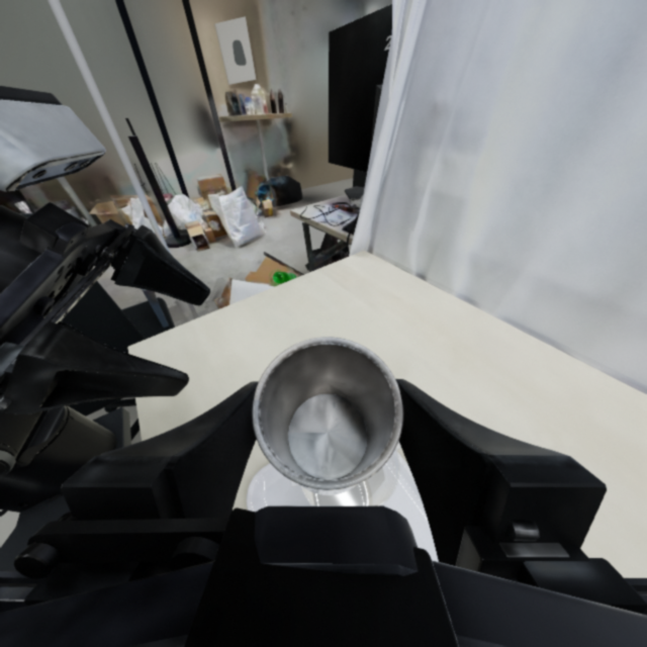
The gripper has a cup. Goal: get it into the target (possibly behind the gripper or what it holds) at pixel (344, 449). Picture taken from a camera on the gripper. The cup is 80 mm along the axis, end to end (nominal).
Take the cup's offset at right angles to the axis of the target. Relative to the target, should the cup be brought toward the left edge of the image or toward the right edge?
It should be brought toward the right edge.

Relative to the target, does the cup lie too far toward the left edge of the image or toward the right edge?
It lies too far toward the left edge.

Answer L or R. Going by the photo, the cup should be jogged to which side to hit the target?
R

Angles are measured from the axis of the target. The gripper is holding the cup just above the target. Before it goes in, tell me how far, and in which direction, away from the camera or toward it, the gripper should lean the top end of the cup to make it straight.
8 degrees, away from the camera

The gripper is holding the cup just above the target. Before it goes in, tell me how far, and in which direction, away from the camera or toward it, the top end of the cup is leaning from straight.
8 degrees, toward the camera

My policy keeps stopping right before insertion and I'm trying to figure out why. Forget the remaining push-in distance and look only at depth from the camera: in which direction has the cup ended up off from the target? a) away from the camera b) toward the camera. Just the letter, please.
a

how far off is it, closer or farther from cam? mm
farther, 4.2 mm

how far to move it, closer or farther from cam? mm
closer, 4.2 mm
